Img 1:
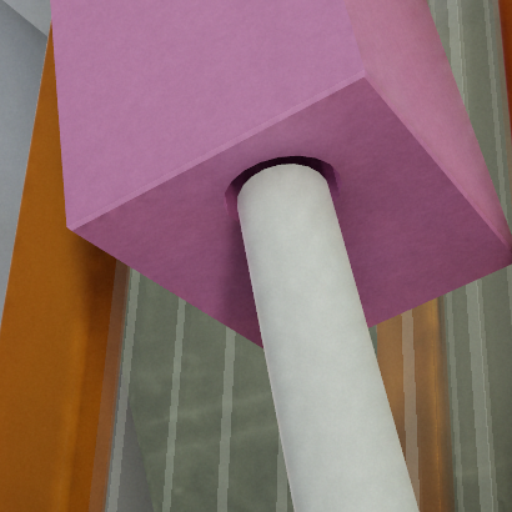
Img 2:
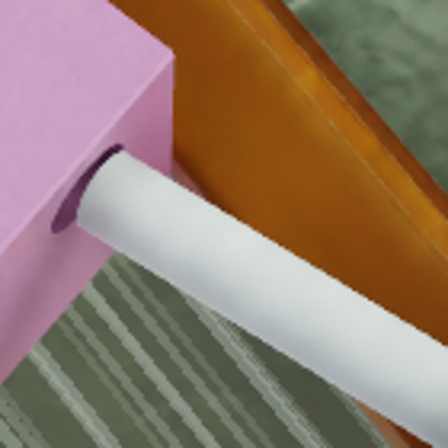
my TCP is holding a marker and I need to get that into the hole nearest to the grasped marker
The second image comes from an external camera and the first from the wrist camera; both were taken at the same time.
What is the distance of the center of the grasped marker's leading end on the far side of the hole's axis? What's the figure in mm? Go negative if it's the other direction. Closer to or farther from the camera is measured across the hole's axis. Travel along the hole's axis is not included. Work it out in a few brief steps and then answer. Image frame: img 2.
Img 2: leading end at (102, 189), hole at (87, 188)
Img 1: leading end at (283, 198), hole at (283, 194)
Let g be the gap along the axis, d the offset away from img 2's camera, and s the offset downward in img 2
s ≈ -0.9 mm
In img 2 it looks 1.4 mm out along the axis: 0.98 g + 0.22 d = 1.4
In img 1 it looks -0.1 mm across the axis (right is positive): 0.61 d - 0.79 s = -0.1
Solving: g = 1.7 mm, d = -1.3 mm
So: -1.3
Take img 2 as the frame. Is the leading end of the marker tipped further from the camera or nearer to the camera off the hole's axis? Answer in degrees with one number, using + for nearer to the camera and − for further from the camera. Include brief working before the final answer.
If it were straight, the marker would be seen about 78° from end-on
It's seen about 71° from end-on
Its rear end leans 78 - 71 = 7° nearer to the camera, so its leading end points further from the camera
So: -7
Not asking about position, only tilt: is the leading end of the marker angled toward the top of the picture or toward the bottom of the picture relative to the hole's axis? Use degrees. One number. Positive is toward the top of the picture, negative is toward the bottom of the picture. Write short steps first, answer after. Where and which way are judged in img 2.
Leading end at (102, 189)
30 mm back along its center line: (330, 329)
If it were straight, that would be at (318, 357)
The difference has a component of 29.4 px toward the top of the picture
At about 9.38 px/mm, that's 29.4 / 9.38 = 3.1 mm
Its rear end leans asin(3.1 / 30) = 6° that way, so its leading end points toward the bottom of the picture
So: -6
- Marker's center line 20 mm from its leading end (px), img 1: (319, 353)
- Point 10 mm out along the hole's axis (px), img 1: (300, 273)
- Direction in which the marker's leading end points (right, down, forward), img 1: [-0.21, -0.71, 0.67]
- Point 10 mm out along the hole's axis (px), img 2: (157, 243)
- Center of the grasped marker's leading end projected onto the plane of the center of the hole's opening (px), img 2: (90, 180)
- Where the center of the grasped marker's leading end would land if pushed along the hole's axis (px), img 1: (280, 185)
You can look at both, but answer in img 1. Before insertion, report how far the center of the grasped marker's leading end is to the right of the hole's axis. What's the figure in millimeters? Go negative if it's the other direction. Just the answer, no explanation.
-0.1
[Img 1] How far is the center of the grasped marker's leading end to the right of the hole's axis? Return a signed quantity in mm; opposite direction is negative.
-0.1
